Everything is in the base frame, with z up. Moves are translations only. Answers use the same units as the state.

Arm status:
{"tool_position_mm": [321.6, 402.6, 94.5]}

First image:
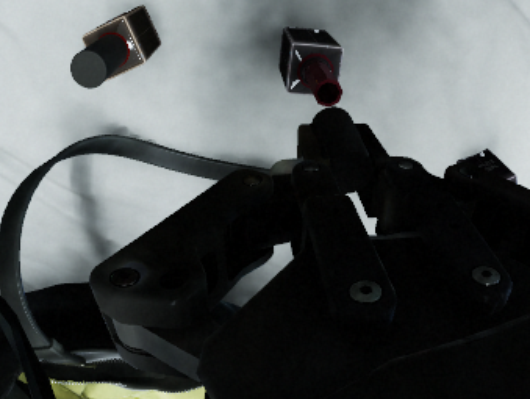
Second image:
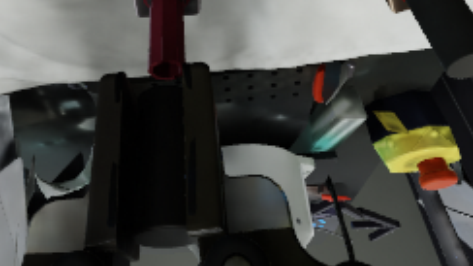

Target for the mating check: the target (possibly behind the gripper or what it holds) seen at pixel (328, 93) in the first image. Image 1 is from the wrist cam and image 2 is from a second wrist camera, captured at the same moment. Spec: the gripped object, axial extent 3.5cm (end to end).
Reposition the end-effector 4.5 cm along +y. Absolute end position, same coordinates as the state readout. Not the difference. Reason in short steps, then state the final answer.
Now at [321.6, 402.6, 94.5]
Move by [0.0, 45.0, 0.0]
x: 321.6 + 0.0 = 321.6
y: 402.6 + 45.0 = 447.6
z: 94.5 + 0.0 = 94.5
=> [321.6, 447.6, 94.5]
